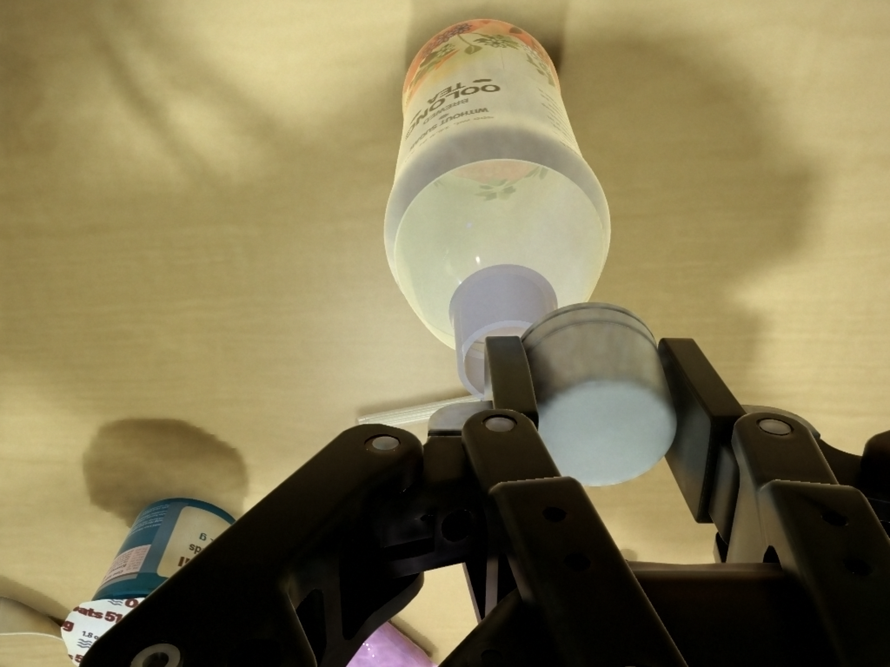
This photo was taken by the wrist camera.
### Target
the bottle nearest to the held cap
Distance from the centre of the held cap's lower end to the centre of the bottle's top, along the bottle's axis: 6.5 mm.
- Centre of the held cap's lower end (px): [583, 360]
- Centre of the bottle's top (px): [510, 365]
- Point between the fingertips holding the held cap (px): [584, 377]
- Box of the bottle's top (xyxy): [457, 320, 564, 406]
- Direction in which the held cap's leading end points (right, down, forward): [0.01, -0.58, 0.82]
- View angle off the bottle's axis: 37°
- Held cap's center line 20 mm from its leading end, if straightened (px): [597, 420]
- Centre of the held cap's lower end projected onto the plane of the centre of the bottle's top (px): [578, 342]

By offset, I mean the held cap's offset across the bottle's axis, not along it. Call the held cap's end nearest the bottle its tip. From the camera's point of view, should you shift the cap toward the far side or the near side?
The far side

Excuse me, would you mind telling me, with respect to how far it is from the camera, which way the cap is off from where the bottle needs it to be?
Too near the camera
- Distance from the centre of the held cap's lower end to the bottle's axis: 16.4 mm
